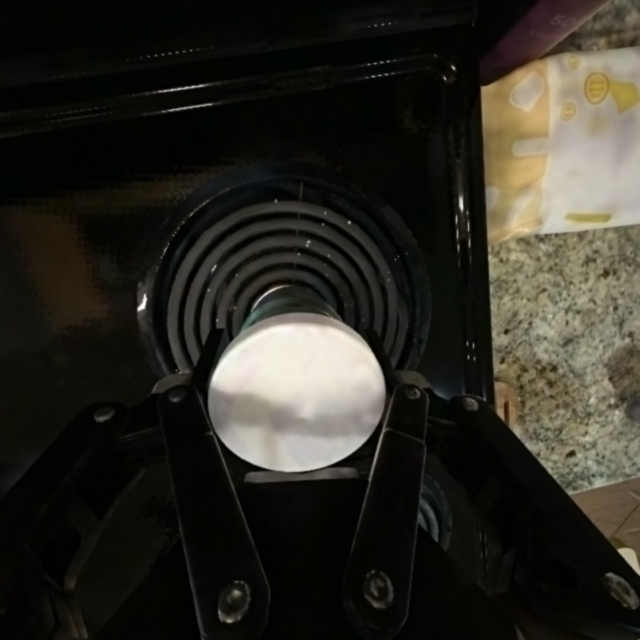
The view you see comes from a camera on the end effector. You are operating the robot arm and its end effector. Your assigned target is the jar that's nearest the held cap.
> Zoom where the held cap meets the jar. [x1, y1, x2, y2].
[170, 270, 410, 510]
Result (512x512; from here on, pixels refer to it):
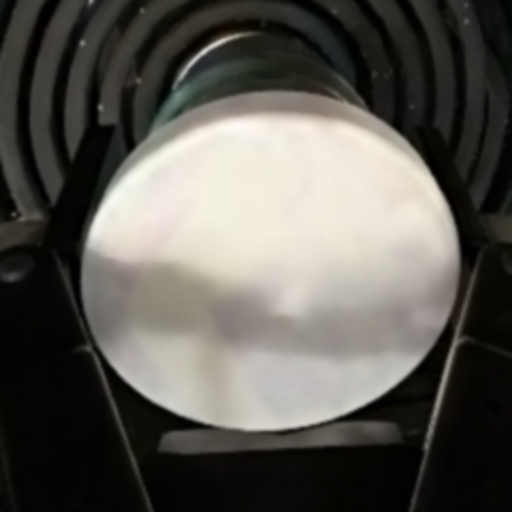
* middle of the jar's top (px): [266, 198]
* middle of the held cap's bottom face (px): [273, 253]
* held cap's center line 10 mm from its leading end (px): [274, 286]
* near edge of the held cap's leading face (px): [260, 87]
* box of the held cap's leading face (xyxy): [94, 90, 445, 388]
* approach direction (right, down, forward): [-0.11, -0.22, 0.97]
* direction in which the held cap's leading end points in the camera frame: [-0.08, -0.35, 0.93]
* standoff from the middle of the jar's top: 30 mm
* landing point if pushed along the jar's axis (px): [269, 197]

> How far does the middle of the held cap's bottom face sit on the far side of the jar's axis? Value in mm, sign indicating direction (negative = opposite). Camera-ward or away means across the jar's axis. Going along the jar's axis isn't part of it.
0

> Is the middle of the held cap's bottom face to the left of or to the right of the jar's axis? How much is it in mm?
right, 1 mm

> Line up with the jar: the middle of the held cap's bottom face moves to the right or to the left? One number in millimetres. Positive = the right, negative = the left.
-1

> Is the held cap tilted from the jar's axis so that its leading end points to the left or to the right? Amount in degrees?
right, 2°

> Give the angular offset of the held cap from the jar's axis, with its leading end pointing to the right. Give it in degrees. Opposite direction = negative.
2

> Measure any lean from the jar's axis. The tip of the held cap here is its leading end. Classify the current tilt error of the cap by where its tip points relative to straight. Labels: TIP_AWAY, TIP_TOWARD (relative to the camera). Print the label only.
TIP_TOWARD

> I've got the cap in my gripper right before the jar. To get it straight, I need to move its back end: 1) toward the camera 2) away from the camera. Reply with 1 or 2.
1
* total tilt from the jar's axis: 8°
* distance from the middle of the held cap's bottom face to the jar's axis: 1 mm
